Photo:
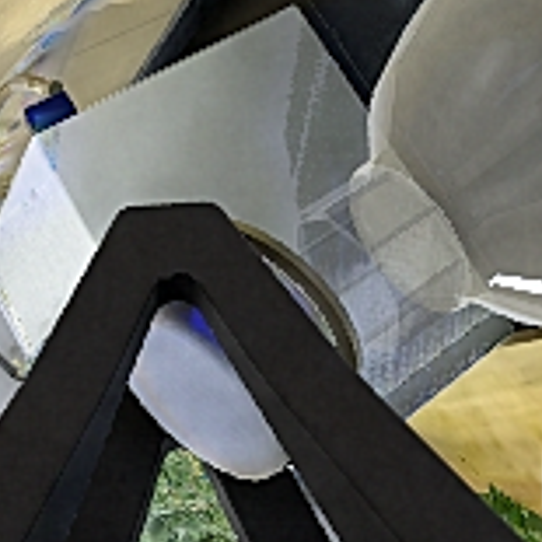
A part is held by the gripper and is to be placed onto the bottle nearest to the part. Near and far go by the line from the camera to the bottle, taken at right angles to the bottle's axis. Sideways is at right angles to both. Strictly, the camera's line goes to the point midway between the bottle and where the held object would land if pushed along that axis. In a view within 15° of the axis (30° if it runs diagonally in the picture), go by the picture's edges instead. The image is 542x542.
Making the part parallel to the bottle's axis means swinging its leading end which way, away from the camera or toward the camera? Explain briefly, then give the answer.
If it were straight, the part would be seen about 68° from end-on
It's seen about 59° from end-on
Its rear end leans 68 - 59 = 9° toward the camera, so its leading end points away from the camera
So: toward

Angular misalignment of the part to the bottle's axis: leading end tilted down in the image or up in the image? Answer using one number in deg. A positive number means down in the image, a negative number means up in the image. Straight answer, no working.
-14

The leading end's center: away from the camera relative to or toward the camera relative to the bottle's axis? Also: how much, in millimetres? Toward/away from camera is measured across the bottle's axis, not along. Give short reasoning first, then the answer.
Leading end at x=263, y=307, bottle at x=342, y=281
Gap along the axis ≈ 16.7 mm
Pushed straight on, it lands at x=346, y=252
Its miss has a component of 19.3 px toward the camera
Scale that way ≈ 2.94 px/mm
Offset = 19.3 / 2.94 = 6.6 mm
So: toward, 6.6 mm

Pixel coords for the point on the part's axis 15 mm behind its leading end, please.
x=203, y=381

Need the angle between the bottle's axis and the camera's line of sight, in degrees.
63°

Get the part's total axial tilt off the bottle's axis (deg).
17°
